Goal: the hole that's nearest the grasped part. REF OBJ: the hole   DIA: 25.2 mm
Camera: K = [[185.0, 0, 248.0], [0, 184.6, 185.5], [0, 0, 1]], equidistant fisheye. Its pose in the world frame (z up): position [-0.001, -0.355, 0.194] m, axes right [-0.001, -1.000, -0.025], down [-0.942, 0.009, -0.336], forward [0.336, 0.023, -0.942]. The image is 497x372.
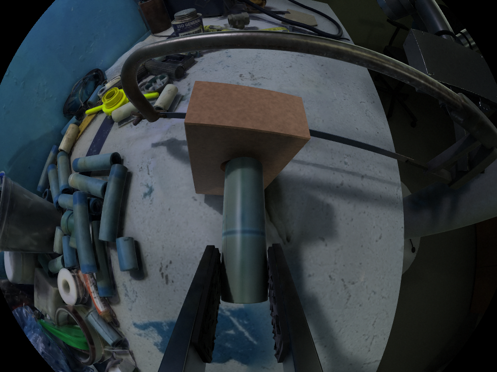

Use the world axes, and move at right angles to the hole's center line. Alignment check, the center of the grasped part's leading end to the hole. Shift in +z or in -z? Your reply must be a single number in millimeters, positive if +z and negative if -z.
-9.4
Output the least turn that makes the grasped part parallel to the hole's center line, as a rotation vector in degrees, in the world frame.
[0, -8, -1]
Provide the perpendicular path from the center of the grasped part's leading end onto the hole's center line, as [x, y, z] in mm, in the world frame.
[0.0, 4.9, -9.4]
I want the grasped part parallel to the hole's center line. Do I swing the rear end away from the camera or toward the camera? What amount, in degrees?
away, 8 degrees
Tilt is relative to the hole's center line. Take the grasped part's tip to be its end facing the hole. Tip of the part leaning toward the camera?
No
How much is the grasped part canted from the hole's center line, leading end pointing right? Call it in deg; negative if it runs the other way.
0
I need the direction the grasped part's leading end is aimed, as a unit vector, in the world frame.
[0.99, 0.01, -0.14]
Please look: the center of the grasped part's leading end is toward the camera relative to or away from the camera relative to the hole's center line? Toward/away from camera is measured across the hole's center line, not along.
toward
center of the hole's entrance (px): (237,167)
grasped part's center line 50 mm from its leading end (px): (244,245)
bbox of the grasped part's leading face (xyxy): [225, 156, 262, 176]
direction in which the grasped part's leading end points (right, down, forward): [-0.01, -0.89, 0.46]
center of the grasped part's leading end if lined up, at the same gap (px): (237,173)
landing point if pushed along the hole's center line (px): (244,161)
